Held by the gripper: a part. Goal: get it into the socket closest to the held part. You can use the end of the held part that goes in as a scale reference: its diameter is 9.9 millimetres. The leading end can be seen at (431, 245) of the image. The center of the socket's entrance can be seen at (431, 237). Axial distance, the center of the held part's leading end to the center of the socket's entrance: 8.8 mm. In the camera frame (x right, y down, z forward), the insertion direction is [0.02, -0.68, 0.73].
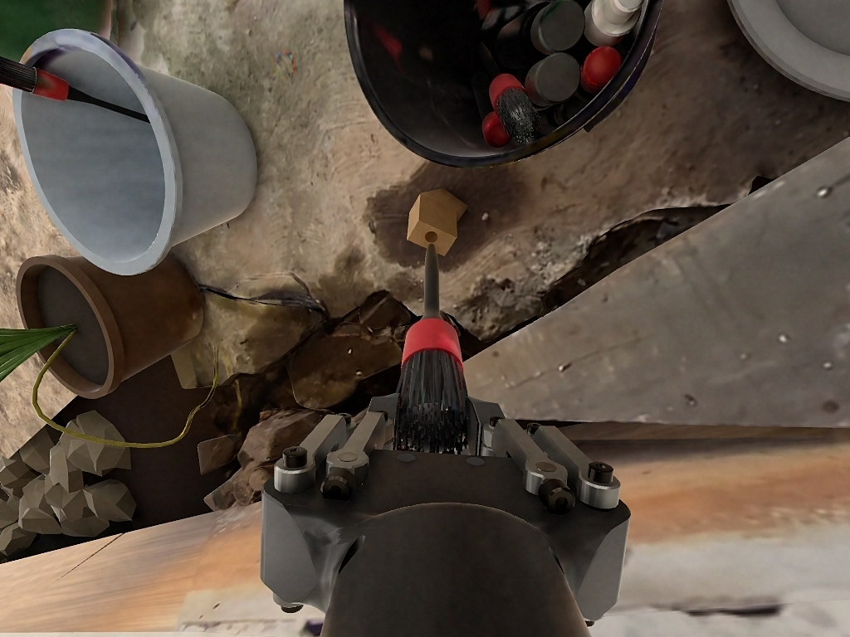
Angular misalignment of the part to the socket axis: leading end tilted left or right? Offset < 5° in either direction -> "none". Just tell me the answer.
none

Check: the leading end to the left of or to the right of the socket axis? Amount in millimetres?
0 mm

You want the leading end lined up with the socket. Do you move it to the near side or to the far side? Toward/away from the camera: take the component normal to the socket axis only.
near side

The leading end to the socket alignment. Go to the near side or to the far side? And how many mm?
3 mm to the near side

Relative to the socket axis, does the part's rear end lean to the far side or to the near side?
near side

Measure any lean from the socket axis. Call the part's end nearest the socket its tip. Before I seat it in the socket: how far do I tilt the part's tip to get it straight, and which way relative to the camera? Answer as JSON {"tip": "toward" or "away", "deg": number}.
{"tip": "toward", "deg": 12}
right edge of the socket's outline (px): (437, 237)
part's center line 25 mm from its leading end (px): (431, 257)
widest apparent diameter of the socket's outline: 13 px
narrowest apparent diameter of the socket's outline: 11 px
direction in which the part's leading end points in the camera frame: [0.01, -0.52, 0.86]
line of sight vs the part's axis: 22°
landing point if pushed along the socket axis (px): (431, 239)
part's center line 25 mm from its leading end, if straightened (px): (430, 263)
